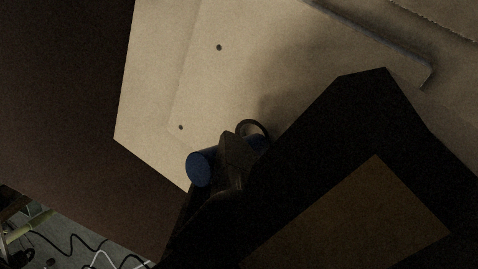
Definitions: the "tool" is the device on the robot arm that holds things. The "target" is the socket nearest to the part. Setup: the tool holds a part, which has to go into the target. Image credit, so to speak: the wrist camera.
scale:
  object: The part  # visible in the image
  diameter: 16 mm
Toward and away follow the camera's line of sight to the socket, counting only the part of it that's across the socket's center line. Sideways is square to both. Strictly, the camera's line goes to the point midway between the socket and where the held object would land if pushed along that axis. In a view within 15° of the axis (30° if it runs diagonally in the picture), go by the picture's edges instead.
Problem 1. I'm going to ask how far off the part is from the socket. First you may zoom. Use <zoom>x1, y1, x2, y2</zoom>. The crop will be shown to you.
<zoom>190, 110, 320, 240</zoom>
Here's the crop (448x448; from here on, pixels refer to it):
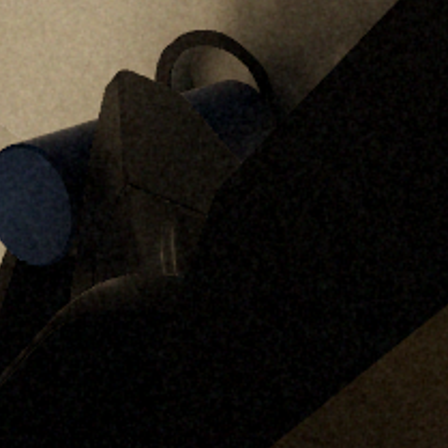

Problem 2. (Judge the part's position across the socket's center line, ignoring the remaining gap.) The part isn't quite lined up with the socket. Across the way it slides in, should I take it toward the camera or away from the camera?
away

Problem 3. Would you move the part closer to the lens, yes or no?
No
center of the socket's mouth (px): [213, 94]
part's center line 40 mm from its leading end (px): [73, 188]
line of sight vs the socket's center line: 37 degrees
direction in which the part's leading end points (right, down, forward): [0.59, -0.17, 0.79]
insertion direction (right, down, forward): [0.48, -0.40, 0.78]
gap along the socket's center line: 4 mm
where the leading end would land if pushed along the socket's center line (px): [248, 117]
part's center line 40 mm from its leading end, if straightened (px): [105, 256]
